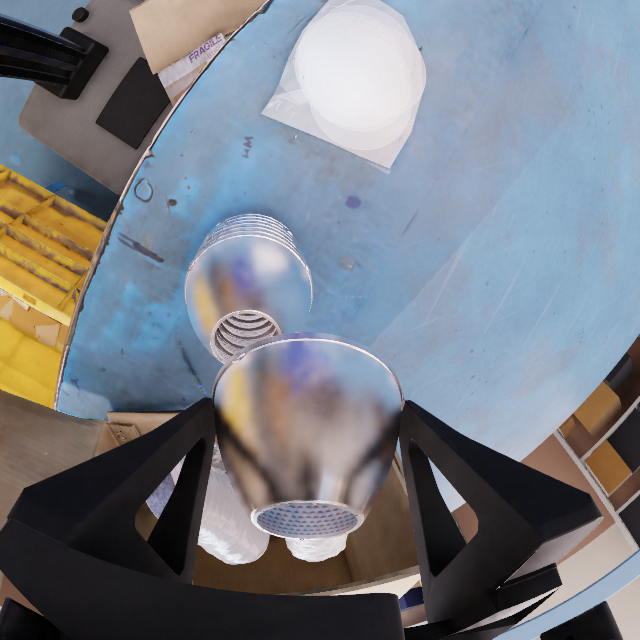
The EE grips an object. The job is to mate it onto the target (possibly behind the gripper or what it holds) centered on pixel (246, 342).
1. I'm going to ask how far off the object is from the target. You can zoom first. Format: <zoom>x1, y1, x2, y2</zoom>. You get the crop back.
<zoom>100, 250, 460, 610</zoom>
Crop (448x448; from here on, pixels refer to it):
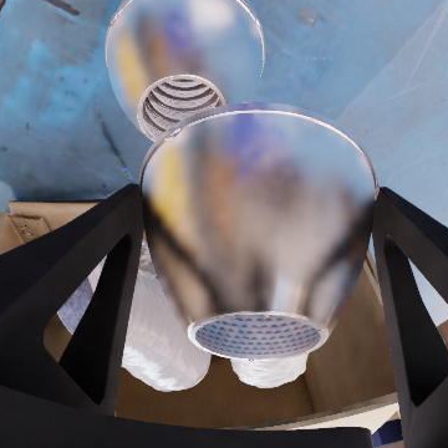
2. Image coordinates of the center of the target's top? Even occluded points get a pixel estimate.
(182, 115)
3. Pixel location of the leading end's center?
(258, 199)
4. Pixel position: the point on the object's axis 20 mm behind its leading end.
(258, 254)
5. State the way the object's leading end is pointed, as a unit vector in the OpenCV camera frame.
[-0.02, -0.54, 0.84]
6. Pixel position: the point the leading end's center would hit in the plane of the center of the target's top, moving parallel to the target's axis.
(245, 135)
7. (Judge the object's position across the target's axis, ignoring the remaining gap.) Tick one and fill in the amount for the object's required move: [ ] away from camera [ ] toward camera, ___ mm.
Toward camera, 11 mm
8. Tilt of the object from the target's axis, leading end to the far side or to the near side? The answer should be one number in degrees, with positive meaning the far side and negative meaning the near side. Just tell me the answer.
-1
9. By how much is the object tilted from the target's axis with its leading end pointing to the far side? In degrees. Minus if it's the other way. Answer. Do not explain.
-1
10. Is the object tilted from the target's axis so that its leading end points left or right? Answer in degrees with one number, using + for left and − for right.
-9
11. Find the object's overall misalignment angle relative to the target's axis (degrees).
9
